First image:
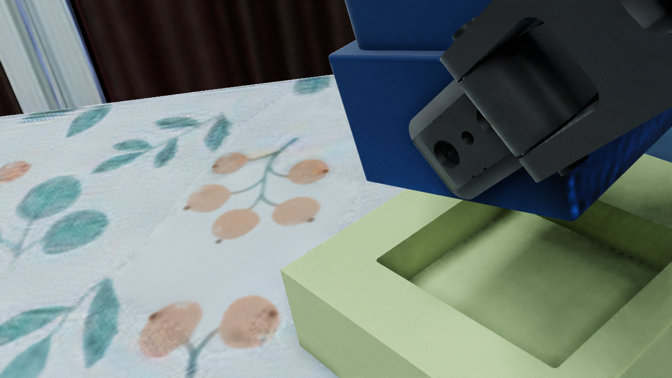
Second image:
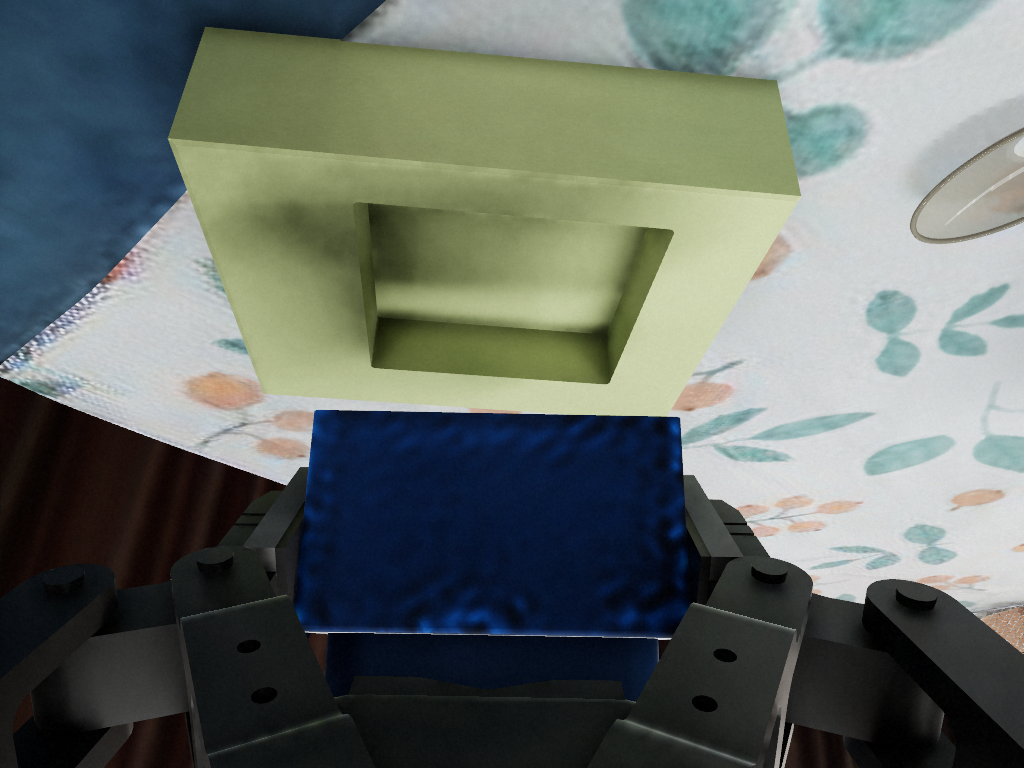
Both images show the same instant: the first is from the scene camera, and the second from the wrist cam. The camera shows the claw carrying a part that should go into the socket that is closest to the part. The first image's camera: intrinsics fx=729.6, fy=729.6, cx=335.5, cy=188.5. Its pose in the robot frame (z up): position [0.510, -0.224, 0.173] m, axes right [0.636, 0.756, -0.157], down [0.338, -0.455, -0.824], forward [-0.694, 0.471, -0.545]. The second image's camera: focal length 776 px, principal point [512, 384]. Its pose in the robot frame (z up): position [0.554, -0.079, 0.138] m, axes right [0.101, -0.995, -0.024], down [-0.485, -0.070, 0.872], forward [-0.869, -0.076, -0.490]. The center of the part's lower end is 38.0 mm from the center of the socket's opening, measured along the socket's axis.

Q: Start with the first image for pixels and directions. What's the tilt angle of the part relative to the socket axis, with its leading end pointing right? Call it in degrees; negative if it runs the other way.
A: 9

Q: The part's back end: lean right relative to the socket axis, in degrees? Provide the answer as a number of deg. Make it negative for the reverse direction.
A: -9

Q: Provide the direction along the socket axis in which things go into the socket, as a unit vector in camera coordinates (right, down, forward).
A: [0.16, 0.82, 0.55]

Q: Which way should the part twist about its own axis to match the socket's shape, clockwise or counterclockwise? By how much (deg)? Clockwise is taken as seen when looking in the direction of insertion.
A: 5 degrees clockwise

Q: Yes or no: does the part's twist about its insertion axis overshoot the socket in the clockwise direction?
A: No

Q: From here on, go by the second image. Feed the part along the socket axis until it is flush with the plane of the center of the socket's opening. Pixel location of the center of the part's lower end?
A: [503, 307]

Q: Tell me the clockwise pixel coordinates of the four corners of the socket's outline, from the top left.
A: [352, 201], [675, 229], [608, 384], [371, 367]

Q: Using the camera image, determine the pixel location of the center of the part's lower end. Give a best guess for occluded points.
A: [498, 456]

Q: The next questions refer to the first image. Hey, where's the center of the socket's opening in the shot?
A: [530, 249]

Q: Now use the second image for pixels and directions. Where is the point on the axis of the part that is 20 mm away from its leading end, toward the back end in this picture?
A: [496, 553]

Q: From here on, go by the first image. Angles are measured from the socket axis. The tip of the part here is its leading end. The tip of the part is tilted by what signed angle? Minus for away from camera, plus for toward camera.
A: +5°

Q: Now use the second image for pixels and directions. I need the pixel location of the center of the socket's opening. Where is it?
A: [502, 308]

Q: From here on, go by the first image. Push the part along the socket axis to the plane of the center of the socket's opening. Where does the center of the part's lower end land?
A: [530, 251]

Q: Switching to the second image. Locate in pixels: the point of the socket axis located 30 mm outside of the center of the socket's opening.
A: [497, 423]

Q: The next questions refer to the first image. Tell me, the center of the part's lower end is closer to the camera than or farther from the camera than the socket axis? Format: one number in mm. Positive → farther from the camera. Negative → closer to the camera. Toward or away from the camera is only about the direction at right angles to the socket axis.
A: -0.6

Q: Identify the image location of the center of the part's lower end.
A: [529, 138]

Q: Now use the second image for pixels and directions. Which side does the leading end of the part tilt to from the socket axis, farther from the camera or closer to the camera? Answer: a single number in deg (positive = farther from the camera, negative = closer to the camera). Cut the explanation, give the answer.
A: -10

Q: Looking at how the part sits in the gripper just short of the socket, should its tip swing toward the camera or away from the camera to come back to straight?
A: Its tip should swing 10° away from the camera.
